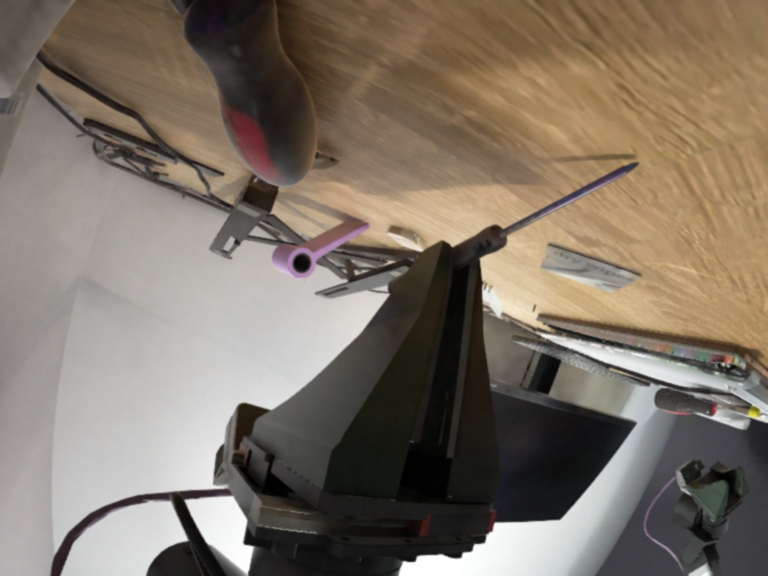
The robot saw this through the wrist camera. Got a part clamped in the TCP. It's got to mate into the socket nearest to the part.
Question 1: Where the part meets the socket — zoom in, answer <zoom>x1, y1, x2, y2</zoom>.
<zoom>240, 190, 430, 380</zoom>
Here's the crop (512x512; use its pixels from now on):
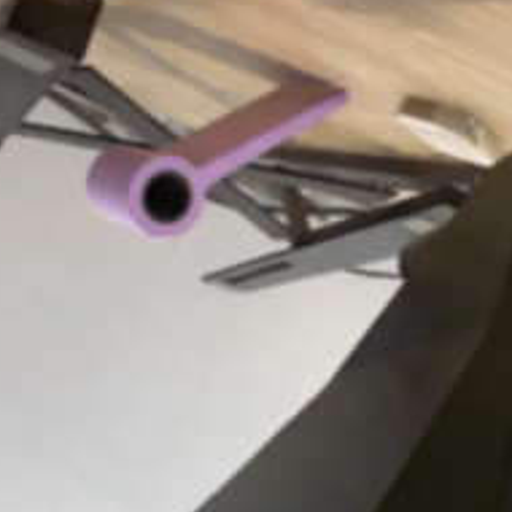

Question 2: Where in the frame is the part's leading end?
[417, 267]

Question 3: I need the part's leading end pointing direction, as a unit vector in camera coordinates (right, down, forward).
[-0.53, 0.28, 0.80]

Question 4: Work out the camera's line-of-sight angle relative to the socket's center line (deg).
21°

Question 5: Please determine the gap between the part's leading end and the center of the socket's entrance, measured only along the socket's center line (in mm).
127.3 mm

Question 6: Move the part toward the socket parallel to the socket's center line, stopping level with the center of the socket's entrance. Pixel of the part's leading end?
[144, 182]

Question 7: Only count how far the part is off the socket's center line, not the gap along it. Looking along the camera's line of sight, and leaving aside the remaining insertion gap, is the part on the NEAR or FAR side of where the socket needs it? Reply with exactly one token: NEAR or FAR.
NEAR

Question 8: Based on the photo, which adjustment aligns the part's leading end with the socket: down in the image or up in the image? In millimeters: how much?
down, 1.8 mm

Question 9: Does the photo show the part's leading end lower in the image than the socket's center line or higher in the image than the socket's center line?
higher

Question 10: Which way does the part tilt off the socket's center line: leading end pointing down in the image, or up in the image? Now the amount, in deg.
Can't tell exactly from this view: somewhere between 13° up and 44° down. A closer look or another angle would help.
